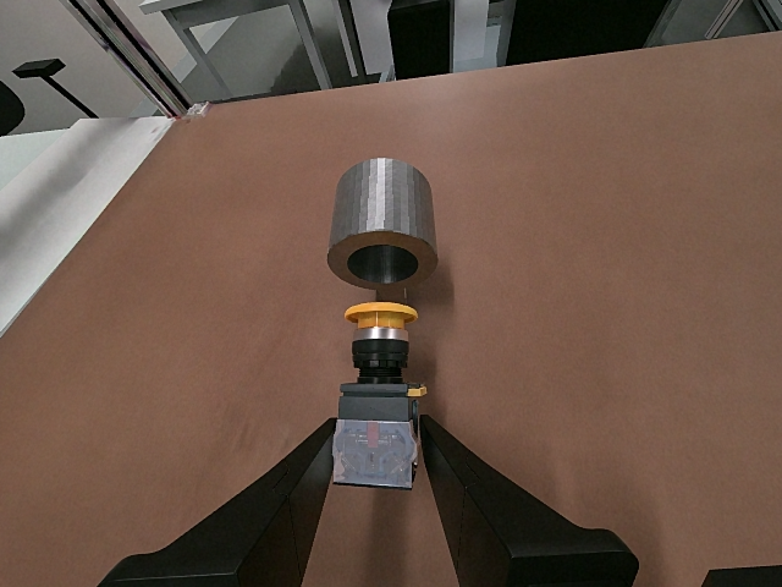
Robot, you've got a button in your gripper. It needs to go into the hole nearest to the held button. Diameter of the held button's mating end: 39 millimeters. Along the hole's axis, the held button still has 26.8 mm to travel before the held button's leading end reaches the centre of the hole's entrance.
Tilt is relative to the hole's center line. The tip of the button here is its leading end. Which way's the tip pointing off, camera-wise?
Toward the camera.

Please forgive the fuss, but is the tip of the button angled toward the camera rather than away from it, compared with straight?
Yes

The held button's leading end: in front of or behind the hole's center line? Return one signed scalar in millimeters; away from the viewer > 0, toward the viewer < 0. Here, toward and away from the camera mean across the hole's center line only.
0.2
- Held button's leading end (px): x=381, y=308
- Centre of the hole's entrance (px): x=382, y=266
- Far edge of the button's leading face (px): x=381, y=314
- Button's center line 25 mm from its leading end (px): x=380, y=354
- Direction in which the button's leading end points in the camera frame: [0.00, -0.95, 0.31]
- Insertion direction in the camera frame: [0.00, -0.90, 0.44]
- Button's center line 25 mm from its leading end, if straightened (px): x=380, y=353
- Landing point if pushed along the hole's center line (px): x=382, y=266
